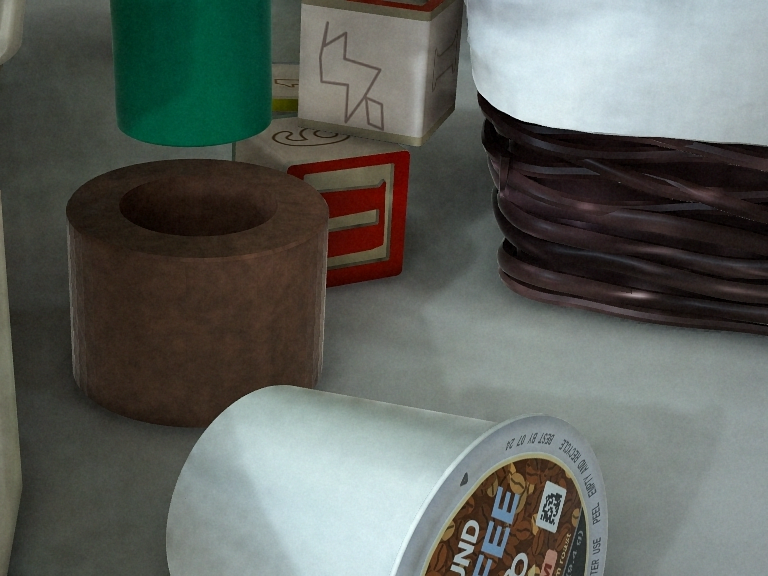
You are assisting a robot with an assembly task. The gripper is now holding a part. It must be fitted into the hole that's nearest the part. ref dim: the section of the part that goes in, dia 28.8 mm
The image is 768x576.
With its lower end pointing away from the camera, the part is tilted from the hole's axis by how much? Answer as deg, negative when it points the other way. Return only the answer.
0
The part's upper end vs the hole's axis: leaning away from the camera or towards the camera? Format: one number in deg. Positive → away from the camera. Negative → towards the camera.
0
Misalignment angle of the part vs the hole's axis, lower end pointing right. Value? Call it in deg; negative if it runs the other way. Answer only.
2
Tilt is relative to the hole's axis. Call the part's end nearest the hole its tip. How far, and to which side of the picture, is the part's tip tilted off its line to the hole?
2° to the right
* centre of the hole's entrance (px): (199, 204)
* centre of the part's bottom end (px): (194, 121)
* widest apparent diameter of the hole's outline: 159 px
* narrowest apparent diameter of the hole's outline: 61 px
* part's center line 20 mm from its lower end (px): (190, 14)
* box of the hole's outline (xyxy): [119, 175, 277, 236]
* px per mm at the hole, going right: 5.3
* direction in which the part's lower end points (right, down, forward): [-0.02, 0.90, 0.43]
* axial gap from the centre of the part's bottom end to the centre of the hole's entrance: 17 mm
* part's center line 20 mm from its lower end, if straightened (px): (194, 14)
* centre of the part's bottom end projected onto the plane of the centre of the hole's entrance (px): (194, 204)
